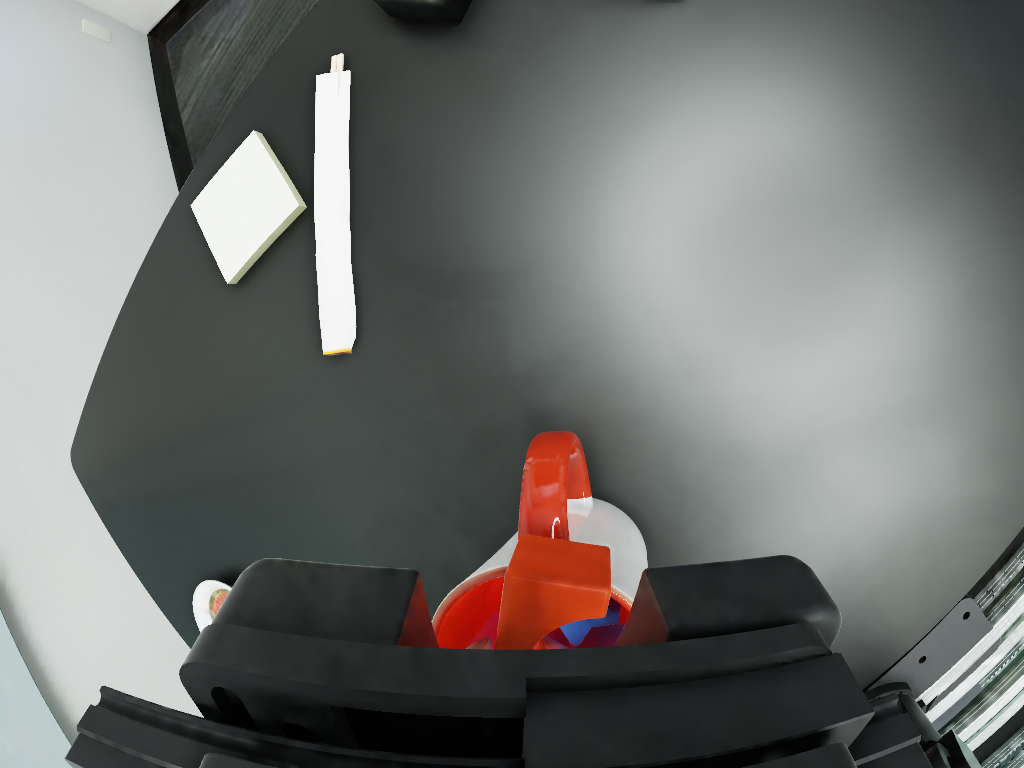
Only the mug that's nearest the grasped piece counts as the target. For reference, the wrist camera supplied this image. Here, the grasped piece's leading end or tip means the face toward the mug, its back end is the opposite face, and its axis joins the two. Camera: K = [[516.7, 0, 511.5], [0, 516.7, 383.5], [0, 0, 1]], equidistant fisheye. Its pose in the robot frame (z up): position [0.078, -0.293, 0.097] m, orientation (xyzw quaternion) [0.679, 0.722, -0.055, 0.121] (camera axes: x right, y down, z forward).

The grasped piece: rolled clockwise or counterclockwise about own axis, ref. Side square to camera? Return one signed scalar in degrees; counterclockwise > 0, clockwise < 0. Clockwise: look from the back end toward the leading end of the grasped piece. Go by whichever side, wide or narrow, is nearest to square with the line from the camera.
0
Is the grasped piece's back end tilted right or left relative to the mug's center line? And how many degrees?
Right, 5°
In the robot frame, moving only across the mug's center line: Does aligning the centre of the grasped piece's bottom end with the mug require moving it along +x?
Yes
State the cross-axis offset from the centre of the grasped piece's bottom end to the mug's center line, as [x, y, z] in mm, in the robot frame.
[26.8, -2.1, 0.0]
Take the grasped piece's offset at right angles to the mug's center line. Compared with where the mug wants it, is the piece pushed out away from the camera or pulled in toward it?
Pulled in
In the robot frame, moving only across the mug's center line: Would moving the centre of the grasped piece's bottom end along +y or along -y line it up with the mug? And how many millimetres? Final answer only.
-y, 2 mm
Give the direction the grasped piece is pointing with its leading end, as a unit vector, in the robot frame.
[-0.02, -0.09, -1.00]
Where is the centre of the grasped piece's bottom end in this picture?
(552, 616)
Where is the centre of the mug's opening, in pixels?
(541, 672)
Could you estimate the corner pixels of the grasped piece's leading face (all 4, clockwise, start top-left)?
(520, 531), (611, 545), (579, 687), (500, 674)
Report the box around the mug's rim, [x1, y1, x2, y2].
[435, 573, 657, 749]
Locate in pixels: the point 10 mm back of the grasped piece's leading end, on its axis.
(549, 632)
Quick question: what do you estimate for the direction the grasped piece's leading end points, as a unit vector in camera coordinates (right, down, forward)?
[0.17, -0.11, 0.98]
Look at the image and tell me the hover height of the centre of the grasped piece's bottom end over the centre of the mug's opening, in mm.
2 mm
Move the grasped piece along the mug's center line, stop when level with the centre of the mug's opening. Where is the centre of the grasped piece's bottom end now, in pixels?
(553, 613)
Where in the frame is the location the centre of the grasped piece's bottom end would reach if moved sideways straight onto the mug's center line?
(540, 675)
